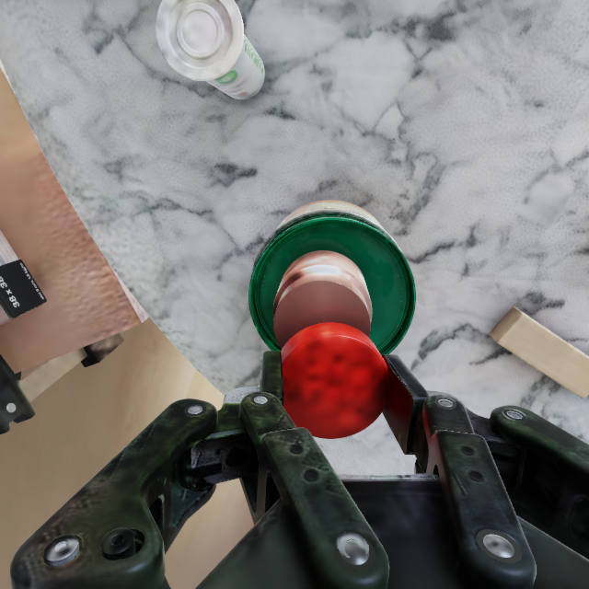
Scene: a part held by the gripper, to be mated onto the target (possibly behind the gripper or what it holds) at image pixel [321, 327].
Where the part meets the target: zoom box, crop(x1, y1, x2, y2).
crop(220, 200, 500, 480)
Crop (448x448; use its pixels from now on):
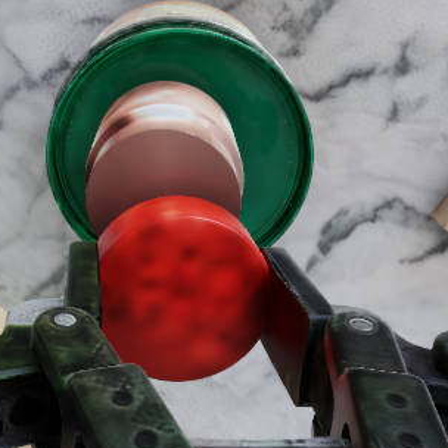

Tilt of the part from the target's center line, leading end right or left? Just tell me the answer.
left

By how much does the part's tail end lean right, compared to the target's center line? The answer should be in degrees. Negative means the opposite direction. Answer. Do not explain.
7.3

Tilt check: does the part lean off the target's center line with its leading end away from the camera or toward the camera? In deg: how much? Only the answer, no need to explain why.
away, 3.0°

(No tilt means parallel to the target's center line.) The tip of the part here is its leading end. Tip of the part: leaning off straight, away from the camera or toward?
Away

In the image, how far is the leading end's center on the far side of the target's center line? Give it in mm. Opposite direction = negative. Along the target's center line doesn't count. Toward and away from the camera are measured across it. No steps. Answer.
17.8

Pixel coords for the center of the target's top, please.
(162, 203)

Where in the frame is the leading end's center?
(174, 276)

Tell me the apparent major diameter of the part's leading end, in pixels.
172 px

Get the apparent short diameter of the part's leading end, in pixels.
155 px

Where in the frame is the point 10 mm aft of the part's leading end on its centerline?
(179, 295)

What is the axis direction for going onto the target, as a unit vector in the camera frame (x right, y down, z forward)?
[0.08, -0.32, 0.95]

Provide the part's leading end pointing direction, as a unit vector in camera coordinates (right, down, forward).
[-0.05, -0.26, 0.96]

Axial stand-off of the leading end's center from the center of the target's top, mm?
5.8 mm

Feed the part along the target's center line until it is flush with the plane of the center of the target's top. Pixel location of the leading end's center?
(174, 265)

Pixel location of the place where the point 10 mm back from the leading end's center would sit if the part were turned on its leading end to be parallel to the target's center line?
(174, 297)
